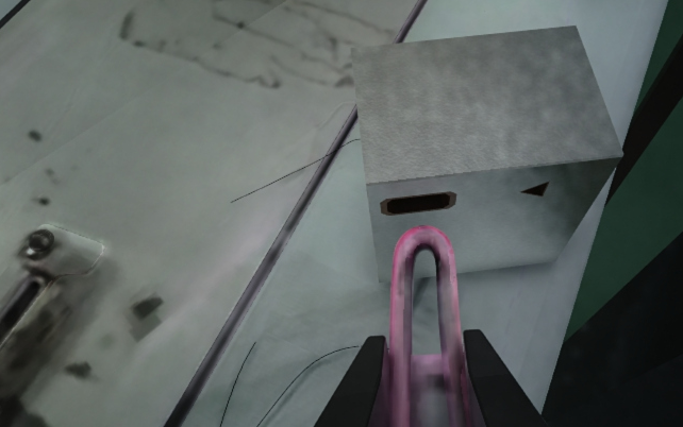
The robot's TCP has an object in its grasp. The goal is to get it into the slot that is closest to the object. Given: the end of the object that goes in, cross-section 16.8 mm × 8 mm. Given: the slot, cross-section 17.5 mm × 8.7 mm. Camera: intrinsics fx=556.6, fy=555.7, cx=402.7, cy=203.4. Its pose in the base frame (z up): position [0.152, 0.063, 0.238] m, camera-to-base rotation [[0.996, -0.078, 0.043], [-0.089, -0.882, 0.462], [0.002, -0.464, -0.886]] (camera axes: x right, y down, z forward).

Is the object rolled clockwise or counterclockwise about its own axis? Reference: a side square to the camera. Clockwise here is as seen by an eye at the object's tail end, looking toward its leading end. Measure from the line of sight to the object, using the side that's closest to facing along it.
counterclockwise
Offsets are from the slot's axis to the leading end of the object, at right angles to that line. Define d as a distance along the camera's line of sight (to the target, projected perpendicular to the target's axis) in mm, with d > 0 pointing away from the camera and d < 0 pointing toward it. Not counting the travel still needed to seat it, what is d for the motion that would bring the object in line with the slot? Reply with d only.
1.6
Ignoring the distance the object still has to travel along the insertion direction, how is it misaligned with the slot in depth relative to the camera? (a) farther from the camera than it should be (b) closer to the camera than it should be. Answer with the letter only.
b
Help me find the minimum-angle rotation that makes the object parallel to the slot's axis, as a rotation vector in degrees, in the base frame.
[3, 0, 6]
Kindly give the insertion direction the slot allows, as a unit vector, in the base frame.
[-0.04, 1.00, 0.00]
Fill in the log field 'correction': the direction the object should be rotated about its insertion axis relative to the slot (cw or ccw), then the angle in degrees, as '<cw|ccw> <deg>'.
cw 5.4
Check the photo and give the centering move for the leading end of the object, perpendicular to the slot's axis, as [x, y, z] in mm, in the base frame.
[0.0, 0.0, -1.6]
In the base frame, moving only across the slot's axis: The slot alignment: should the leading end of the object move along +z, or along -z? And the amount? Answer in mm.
1.6 mm -z
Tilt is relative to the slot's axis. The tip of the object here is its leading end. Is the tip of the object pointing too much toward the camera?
No
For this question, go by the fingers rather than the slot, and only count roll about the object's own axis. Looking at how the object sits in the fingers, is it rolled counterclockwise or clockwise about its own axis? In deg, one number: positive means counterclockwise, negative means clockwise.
0.9
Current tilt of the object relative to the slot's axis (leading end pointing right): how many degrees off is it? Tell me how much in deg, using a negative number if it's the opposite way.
6.1
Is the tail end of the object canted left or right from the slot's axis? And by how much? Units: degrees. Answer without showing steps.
6.1° left
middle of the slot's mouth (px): (418, 204)
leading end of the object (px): (423, 229)
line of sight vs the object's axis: 61.9°
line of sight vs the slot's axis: 62.9°
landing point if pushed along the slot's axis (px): (418, 201)
